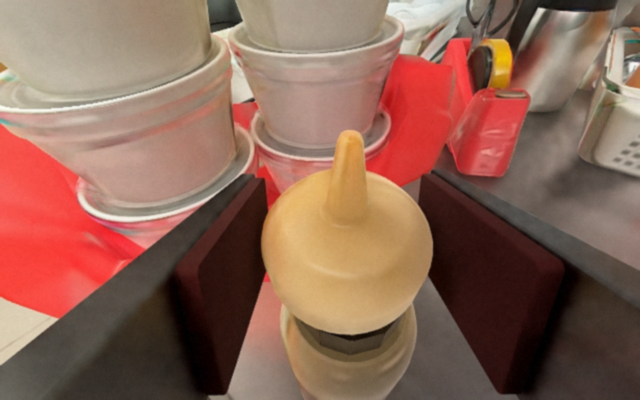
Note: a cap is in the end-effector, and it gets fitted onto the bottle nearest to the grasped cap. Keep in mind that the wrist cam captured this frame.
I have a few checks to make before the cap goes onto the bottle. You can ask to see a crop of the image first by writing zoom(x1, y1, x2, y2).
zoom(130, 20, 510, 400)
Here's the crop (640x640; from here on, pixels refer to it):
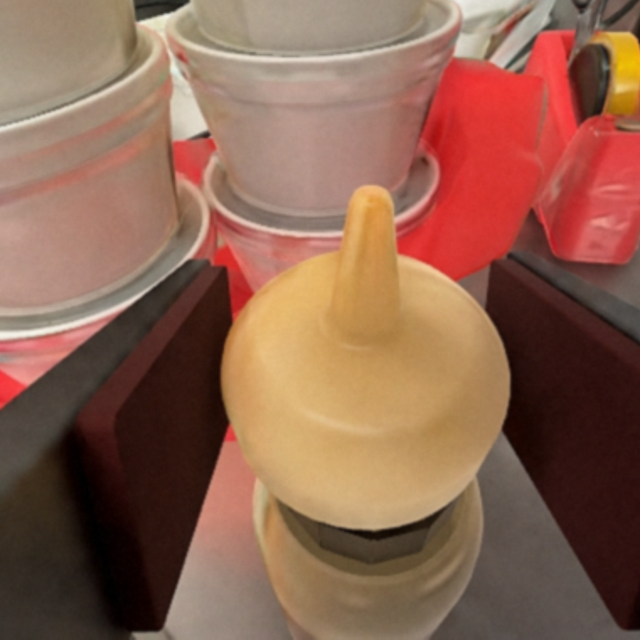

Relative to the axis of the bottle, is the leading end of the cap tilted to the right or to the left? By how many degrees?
1° left

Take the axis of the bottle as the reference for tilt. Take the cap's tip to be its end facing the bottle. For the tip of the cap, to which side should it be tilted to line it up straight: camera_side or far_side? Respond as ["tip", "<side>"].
["tip", "camera_side"]

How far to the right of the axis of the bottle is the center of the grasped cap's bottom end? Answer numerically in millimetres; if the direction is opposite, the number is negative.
-2

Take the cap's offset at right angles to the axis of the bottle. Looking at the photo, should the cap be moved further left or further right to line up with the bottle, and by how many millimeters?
Further right, 2 mm

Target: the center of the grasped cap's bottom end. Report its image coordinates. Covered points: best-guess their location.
(359, 396)

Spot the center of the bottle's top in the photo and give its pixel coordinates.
(370, 436)

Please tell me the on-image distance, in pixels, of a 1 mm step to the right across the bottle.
5.3

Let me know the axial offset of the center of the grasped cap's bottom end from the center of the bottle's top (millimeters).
14

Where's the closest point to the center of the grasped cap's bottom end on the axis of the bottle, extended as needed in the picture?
(373, 395)

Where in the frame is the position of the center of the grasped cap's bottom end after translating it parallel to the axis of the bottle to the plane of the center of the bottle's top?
(358, 437)

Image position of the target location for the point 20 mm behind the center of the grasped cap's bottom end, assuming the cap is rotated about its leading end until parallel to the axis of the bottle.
(363, 315)
